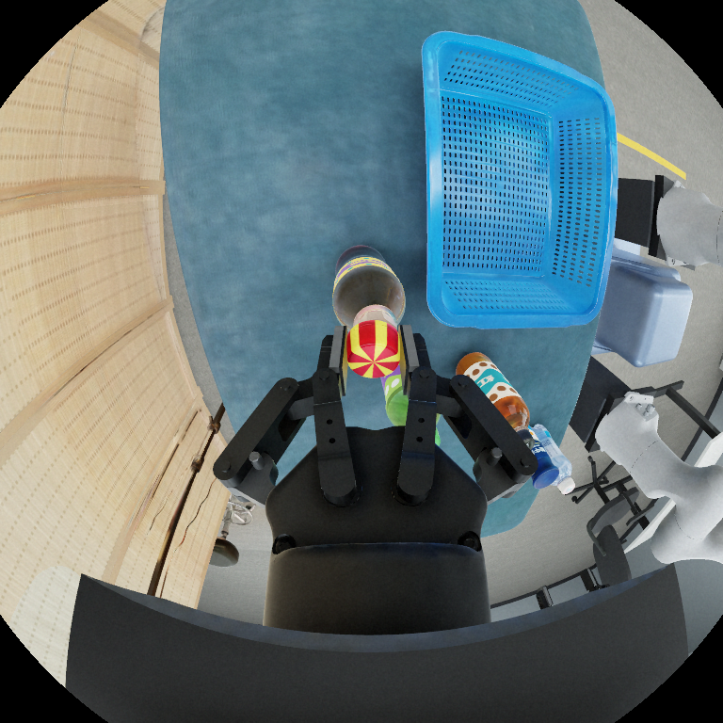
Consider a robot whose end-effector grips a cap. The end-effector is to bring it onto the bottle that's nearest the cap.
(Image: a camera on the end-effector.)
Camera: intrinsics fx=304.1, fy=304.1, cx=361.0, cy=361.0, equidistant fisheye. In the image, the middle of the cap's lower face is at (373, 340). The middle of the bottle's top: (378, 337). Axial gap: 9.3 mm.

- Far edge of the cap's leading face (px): (378, 358)
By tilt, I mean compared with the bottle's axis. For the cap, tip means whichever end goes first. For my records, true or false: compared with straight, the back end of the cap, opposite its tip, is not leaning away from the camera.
False
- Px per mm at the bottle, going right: 1.6
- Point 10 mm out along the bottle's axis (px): (379, 344)
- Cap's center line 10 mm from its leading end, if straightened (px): (374, 347)
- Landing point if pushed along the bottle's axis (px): (372, 334)
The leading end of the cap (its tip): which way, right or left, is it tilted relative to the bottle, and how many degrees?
Right, 7.4°
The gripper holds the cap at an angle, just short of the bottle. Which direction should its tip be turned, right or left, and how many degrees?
Left, 7.4 degrees
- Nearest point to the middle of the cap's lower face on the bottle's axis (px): (379, 343)
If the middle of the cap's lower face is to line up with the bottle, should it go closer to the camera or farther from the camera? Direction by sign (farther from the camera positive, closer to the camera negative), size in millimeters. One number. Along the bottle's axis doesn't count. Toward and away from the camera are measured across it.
3.0
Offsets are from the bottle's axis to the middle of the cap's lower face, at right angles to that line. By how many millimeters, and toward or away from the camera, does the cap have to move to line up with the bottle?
3.0 mm away from the camera.
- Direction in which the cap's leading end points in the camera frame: [0.01, -0.73, 0.69]
